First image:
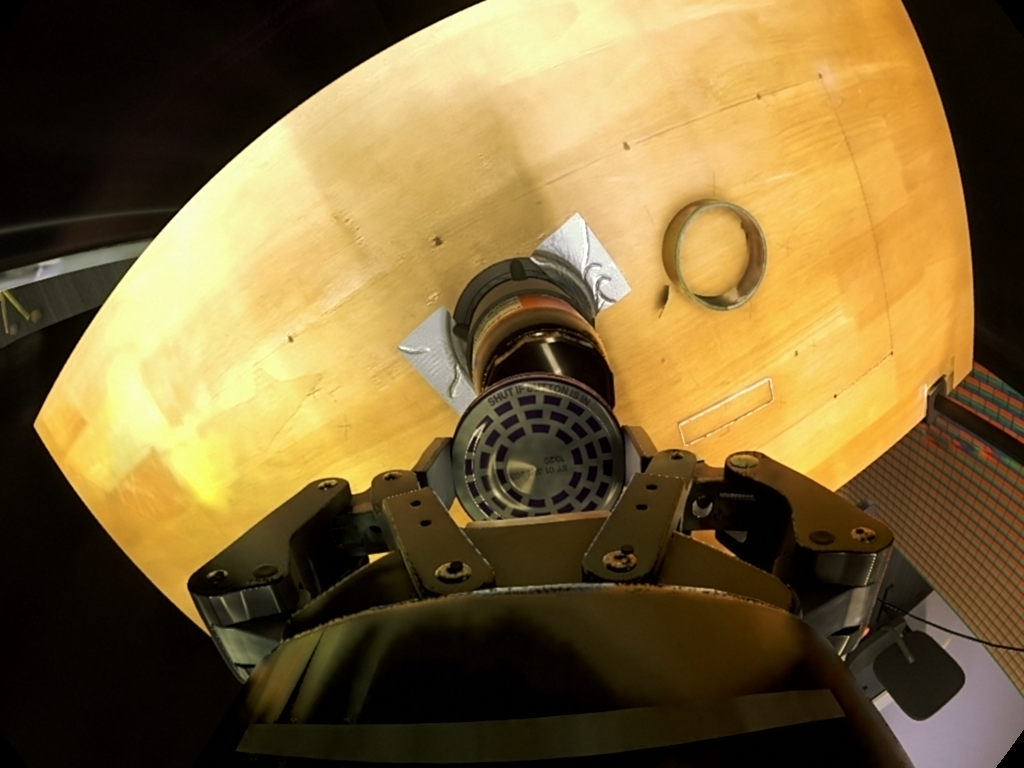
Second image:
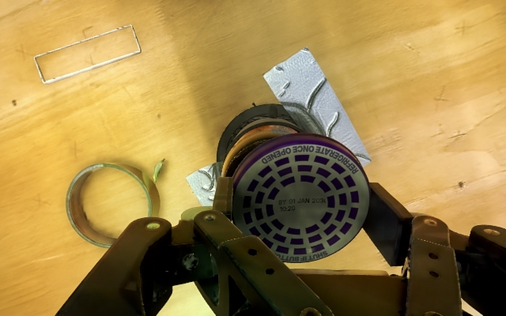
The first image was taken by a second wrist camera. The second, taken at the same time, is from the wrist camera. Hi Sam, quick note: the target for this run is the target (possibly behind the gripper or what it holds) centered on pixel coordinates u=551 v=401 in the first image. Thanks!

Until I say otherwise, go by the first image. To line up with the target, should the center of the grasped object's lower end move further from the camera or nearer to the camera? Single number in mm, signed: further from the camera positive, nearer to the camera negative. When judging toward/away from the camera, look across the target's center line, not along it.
-4.9
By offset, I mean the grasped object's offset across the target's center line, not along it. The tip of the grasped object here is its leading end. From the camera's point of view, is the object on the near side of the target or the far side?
The far side.
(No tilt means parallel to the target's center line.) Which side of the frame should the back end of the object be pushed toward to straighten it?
Right
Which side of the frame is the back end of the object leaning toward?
Left
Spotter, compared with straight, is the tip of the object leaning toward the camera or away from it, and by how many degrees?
Away from the camera, 16°
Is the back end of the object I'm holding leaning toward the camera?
Yes.
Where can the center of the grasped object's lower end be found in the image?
(538, 461)
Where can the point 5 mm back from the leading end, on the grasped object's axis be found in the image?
(538, 465)
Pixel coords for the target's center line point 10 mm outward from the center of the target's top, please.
(555, 410)
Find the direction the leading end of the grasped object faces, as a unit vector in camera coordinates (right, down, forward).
[0.05, -0.12, 0.99]
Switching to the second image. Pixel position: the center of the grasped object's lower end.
(297, 197)
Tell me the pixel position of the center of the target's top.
(273, 192)
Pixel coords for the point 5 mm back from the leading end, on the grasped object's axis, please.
(299, 202)
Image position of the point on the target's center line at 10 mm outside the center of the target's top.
(273, 197)
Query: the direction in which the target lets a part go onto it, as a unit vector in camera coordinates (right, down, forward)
[0.04, -0.14, 0.99]
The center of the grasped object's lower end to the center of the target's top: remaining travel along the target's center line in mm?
36.2 mm
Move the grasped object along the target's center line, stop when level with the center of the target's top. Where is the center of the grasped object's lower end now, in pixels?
(292, 182)
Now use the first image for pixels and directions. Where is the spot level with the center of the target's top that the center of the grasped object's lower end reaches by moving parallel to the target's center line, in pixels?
(528, 418)
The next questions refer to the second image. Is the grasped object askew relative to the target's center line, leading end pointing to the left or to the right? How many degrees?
4 degrees left
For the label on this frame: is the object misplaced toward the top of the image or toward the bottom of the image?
Top
